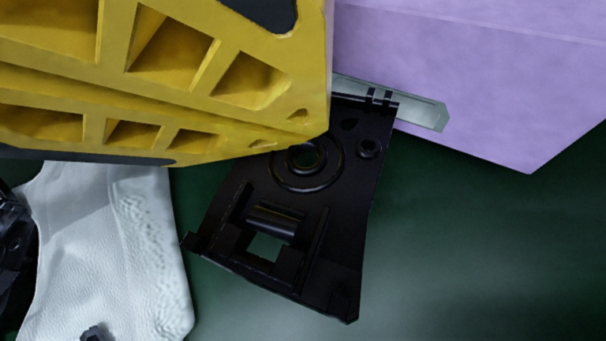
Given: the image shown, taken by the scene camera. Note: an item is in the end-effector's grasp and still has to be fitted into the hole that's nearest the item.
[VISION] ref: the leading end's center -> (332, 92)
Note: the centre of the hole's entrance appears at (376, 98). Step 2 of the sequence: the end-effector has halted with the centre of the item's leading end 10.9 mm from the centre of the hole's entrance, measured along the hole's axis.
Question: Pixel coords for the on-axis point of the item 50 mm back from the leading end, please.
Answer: (254, 265)

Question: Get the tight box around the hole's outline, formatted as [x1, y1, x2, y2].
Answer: [323, 72, 438, 128]

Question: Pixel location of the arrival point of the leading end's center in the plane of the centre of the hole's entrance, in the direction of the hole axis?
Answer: (349, 70)

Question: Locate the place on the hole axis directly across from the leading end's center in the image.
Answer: (361, 121)

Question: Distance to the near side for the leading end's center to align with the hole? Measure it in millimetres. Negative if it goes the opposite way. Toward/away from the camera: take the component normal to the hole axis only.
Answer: -3.2

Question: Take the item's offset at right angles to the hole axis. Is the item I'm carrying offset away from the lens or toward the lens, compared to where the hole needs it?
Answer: It's offset toward the lens.

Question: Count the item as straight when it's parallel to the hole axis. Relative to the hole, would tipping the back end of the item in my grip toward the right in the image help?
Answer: No

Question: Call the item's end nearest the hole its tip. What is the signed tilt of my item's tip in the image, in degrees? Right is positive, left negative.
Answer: -10°
